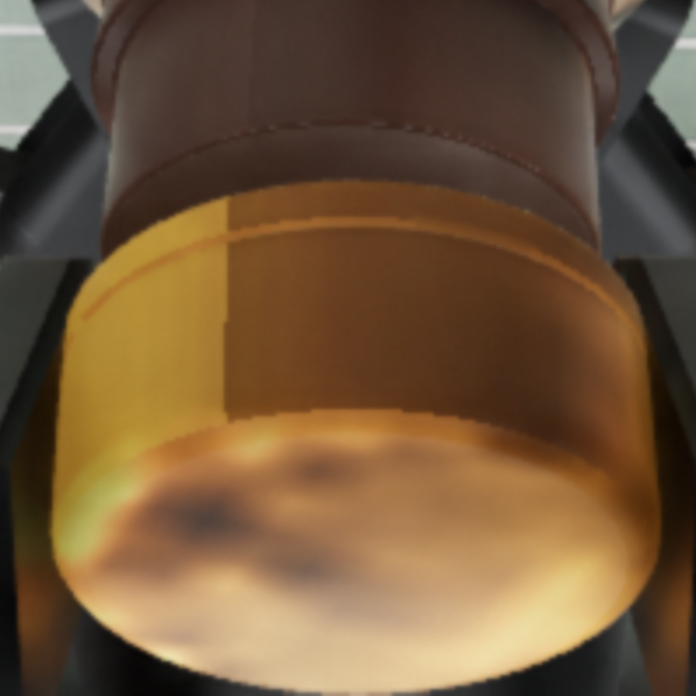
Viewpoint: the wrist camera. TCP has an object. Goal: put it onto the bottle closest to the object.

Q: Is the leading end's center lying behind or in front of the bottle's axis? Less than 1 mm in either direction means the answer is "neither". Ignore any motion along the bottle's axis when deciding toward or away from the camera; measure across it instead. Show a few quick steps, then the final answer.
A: Leading end at (353, 356), bottle at (348, 272)
Gap along the axis ≈ 4.7 mm
Pushed straight on, it lands at (353, 297)
Its miss has a component of 24.6 px away from the viewer
Scale that way ≈ 7.75 px/mm
Offset = 24.6 / 7.75 = 3.2 mm
=> Behind

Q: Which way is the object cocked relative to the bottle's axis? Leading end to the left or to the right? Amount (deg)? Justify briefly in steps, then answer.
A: Leading end at (353, 356)
10 mm back along its center line: (354, 484)
If it were straight, that would be at (351, 487)
The difference has a component of 2.7 px to the right
At about 15.21 px/mm, that's 2.7 / 15.21 = 0.2 mm
Its rear end leans asin(0.2 / 10) = 1° that way, so its leading end points to the left
=> Left, 1°

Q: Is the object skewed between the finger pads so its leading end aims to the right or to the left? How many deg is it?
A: 0°
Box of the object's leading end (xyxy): [64, 178, 643, 499]
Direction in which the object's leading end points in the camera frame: [0.02, -0.77, 0.63]
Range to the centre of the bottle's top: 14.3 cm
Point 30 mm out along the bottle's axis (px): (342, 691)
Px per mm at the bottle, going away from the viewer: 7.9
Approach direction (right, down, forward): [0.03, -0.80, 0.60]
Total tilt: 3°
